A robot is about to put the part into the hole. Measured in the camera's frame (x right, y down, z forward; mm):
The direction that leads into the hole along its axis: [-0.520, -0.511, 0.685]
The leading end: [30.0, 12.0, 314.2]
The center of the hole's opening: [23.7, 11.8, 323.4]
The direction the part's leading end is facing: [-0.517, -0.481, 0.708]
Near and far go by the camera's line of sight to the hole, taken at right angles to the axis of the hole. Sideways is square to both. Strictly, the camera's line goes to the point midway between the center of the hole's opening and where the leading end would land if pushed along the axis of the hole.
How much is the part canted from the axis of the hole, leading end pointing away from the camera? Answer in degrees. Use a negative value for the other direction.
2

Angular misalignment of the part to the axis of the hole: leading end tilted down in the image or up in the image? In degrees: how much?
1° down

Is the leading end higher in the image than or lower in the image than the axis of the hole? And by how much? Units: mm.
4.4 mm higher

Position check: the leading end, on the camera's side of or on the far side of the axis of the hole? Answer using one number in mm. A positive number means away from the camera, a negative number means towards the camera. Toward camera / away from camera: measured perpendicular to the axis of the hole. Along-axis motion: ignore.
-3.4
